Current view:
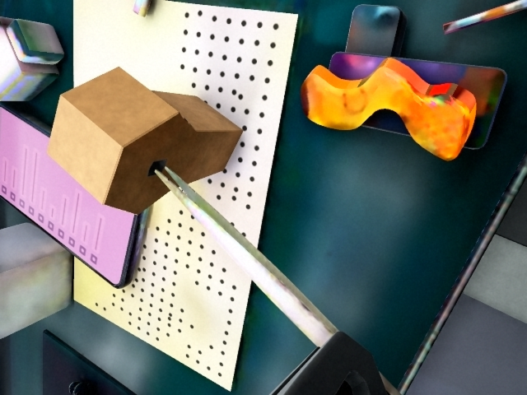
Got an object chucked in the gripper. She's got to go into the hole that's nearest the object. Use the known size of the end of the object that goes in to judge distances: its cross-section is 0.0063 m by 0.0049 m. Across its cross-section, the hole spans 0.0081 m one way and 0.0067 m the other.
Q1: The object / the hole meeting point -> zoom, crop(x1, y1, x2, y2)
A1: crop(140, 150, 240, 250)
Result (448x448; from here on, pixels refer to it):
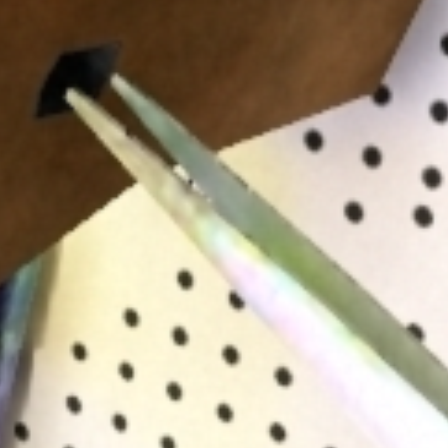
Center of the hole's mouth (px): (76, 80)
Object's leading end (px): (92, 83)
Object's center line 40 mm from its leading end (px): (417, 413)
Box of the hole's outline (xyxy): [35, 43, 117, 118]
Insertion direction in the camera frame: [-0.76, -0.59, 0.27]
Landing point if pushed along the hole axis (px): (80, 74)
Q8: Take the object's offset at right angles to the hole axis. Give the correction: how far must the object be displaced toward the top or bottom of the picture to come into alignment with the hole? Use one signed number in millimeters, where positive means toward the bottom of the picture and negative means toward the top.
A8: +0.6 mm
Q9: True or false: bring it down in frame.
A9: True
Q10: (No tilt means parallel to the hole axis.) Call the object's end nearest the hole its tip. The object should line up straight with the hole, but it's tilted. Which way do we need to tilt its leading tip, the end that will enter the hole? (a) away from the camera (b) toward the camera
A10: a
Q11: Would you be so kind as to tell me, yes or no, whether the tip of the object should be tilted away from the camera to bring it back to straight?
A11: Yes
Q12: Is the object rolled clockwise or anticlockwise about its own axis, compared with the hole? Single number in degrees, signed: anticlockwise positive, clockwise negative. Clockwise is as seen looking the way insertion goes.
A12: 5
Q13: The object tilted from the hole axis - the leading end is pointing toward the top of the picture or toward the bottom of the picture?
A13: Up
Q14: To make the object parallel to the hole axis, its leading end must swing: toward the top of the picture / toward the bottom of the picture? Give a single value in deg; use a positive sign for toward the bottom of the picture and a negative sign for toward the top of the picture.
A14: 5
